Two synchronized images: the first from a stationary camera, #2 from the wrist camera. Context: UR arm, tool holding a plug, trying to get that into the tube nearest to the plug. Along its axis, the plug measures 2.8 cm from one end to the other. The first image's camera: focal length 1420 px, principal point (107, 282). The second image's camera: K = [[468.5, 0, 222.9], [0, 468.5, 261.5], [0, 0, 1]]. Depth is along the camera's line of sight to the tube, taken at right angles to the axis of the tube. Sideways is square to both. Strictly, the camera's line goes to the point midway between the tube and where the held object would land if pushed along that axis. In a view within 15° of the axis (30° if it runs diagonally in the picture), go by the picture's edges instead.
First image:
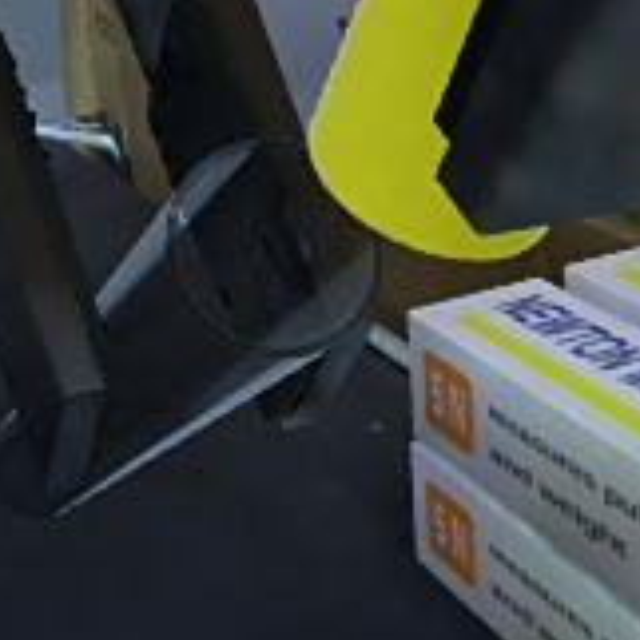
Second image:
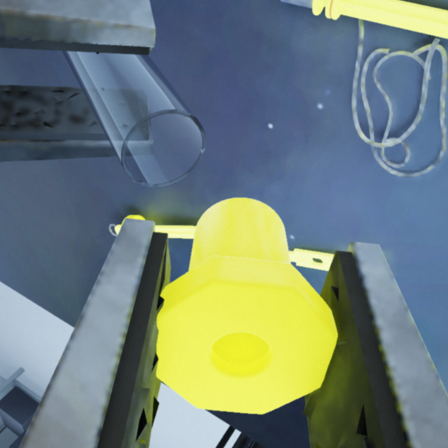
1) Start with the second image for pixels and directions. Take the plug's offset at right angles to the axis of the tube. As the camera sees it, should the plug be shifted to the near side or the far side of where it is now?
the near side

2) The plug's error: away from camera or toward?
Away from the camera.

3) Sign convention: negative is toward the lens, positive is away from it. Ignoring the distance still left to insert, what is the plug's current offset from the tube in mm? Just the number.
1.7

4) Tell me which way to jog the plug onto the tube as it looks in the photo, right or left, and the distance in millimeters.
Left, 3.0 millimeters

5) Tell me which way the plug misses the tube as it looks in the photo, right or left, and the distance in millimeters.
Right, 3.0 millimeters

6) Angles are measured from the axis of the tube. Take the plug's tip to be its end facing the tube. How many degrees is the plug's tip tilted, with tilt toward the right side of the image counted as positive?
18°

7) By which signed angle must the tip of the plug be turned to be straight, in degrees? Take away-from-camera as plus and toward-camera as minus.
-25°

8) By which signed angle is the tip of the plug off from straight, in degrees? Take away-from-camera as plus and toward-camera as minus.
+25°

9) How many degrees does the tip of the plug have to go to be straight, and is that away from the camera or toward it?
25°, toward the camera
